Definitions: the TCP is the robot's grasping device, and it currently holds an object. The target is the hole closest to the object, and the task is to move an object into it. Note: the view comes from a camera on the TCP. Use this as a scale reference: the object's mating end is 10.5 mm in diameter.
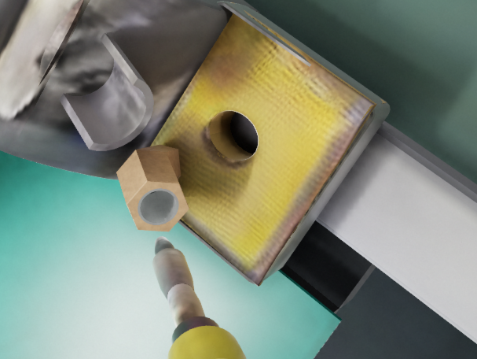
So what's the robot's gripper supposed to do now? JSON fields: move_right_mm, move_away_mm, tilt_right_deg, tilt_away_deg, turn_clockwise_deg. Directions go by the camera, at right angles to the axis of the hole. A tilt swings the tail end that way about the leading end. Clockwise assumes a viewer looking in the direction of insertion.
{"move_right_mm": 3.1, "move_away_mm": 0.0, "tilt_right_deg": 0, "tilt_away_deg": 5, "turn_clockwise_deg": 0}
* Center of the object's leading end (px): (160, 239)
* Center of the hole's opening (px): (158, 206)
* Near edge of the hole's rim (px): (152, 191)
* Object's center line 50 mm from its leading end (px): (189, 319)
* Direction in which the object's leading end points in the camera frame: [-0.13, -0.35, 0.93]
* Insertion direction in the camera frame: [-0.15, -0.43, 0.89]
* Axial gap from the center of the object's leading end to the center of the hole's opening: 19.7 mm
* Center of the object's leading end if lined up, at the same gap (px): (169, 236)
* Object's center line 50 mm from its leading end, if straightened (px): (193, 332)
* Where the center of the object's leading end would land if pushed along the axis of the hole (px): (149, 209)
